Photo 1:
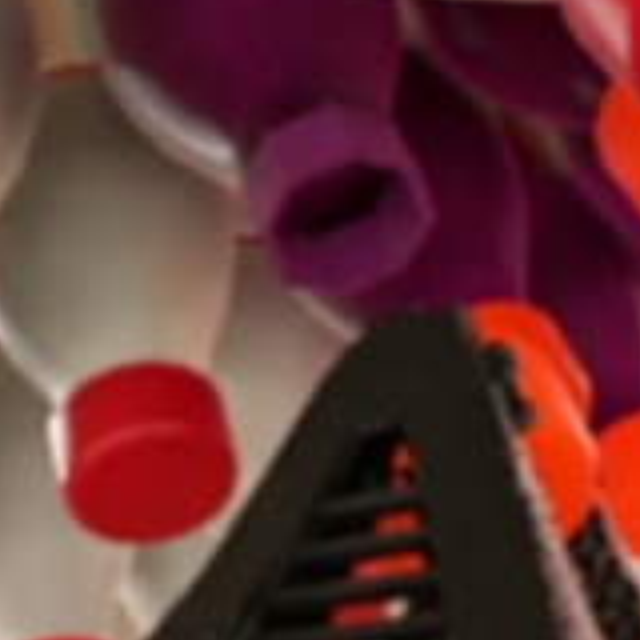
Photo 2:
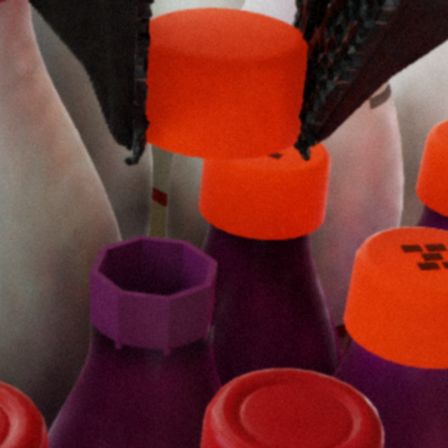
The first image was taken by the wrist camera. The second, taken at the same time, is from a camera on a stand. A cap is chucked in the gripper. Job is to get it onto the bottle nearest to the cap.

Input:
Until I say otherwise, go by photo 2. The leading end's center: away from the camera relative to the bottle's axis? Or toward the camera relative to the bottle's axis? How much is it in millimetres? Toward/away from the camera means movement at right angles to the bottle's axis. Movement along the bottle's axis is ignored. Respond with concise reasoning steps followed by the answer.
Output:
Photo 2: leading end at (217, 123), bottle at (154, 266)
Photo 1: leading end at (442, 425), bottle at (348, 226)
Let g be the gap along the axis, d the offset away from photo 2's camera, and s the offset to the right in photo 2
s ≈ 10.0 mm
In photo 2 it looks 25.3 mm out along the axis: 0.87 g + 0.49 d - 0.01 s = 25.3
In photo 1 it looks -0.1 mm across the axis (right is positive): 0.99 d + 0.1 s = -0.1
Solving: g = 29.8 mm, d = -1.1 mm
So: Toward, 1.1 mm
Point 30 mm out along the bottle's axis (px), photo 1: (420, 376)
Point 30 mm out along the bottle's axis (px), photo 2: (160, 115)
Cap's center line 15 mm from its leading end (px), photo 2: (222, 37)
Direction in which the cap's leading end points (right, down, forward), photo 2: [-0.05, 0.79, 0.61]
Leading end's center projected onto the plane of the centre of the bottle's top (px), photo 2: (206, 272)
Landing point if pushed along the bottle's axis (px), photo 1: (371, 276)
